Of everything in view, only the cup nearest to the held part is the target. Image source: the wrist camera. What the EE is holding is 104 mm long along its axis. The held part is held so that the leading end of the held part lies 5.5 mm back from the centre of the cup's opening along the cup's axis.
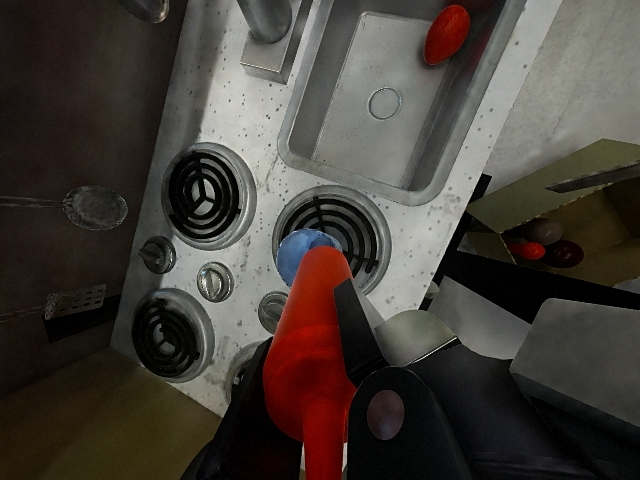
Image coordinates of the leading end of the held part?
(323, 268)

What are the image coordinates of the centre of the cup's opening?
(307, 261)

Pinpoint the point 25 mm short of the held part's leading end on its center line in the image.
(323, 285)

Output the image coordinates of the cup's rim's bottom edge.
(307, 292)

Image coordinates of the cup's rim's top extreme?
(306, 229)

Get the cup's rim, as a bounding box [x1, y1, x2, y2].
[277, 230, 338, 292]

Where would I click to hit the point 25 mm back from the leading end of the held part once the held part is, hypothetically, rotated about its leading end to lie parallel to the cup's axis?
(315, 277)

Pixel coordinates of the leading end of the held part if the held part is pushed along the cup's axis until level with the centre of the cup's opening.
(325, 266)

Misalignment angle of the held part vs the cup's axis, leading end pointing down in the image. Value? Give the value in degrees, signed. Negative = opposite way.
-9.7

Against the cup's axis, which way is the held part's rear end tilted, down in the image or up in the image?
down

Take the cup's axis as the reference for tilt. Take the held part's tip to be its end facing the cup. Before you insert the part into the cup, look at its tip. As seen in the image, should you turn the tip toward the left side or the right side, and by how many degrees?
The right side, 11.1 degrees

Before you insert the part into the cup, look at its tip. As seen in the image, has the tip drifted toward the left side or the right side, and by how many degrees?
The left side, 11.1 degrees

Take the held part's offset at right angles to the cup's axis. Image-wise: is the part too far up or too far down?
Too far down

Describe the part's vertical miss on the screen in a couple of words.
Too far down
